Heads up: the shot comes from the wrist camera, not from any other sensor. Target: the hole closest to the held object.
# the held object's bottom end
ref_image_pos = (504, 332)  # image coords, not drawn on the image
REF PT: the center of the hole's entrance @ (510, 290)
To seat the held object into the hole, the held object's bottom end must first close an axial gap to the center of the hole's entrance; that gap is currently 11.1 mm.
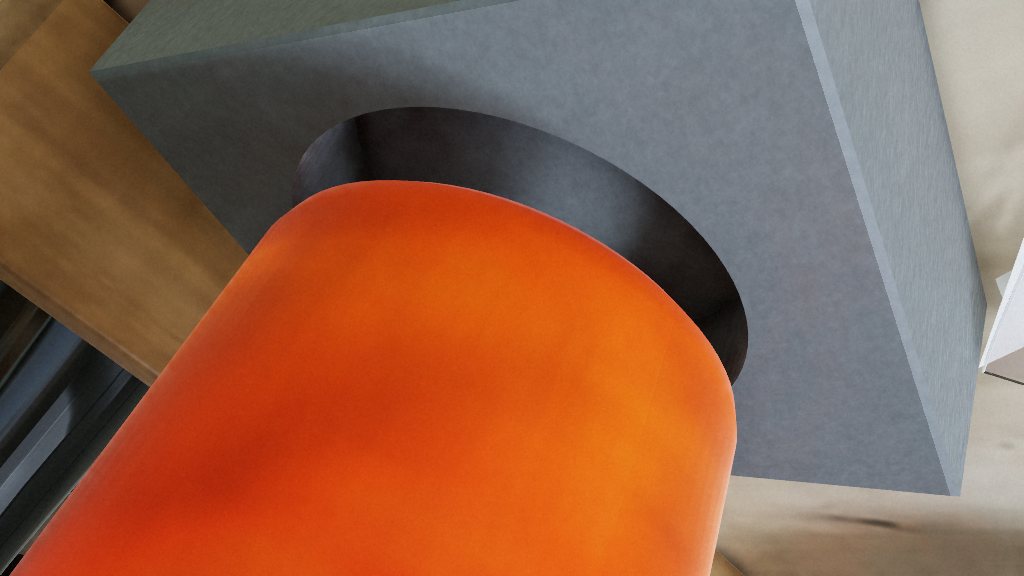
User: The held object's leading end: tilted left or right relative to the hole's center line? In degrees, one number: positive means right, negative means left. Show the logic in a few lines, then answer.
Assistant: Leading end at (504, 332)
30 mm back along its center line: (411, 536)
If it were straight, that would be at (413, 536)
The difference has a component of 1.4 px left
At about 8.6 px/mm, that's 1.4 / 8.6 = 0.2 mm
Its tail end leans asin(0.2 / 30) = 0° that way
=> 0
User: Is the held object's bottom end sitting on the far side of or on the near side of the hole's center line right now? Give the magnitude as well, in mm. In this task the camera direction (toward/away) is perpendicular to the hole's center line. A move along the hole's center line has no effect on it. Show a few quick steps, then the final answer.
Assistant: Leading end at (504, 332), hole at (510, 290)
Gap along the axis ≈ 11.1 mm
Pushed straight in, it lands at (533, 268)
Its miss has a component of 29.0 px to the near side
Scale that way ≈ 3.94 px/mm
Offset = 29.0 / 3.94 = 7.4 mm
=> 7.4 mm to the near side
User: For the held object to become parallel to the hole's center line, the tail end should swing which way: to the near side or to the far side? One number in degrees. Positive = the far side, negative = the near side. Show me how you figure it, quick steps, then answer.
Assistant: If it were straight, the held object would be seen about 60° from end-on
It's seen about 60° from end-on
Its tail end leans 60 - 60 = 0°
=> 0
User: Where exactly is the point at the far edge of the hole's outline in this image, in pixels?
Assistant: (465, 390)
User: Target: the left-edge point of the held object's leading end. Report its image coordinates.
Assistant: (298, 237)
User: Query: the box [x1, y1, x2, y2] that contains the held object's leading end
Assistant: [300, 171, 724, 456]
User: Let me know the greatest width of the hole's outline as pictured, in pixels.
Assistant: 487
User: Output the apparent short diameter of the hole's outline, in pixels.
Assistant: 268
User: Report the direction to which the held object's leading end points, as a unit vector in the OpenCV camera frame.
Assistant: [0.36, -0.77, 0.53]
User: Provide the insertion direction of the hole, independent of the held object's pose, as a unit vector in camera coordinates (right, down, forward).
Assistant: [0.35, -0.76, 0.54]
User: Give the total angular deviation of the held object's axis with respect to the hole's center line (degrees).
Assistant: 1
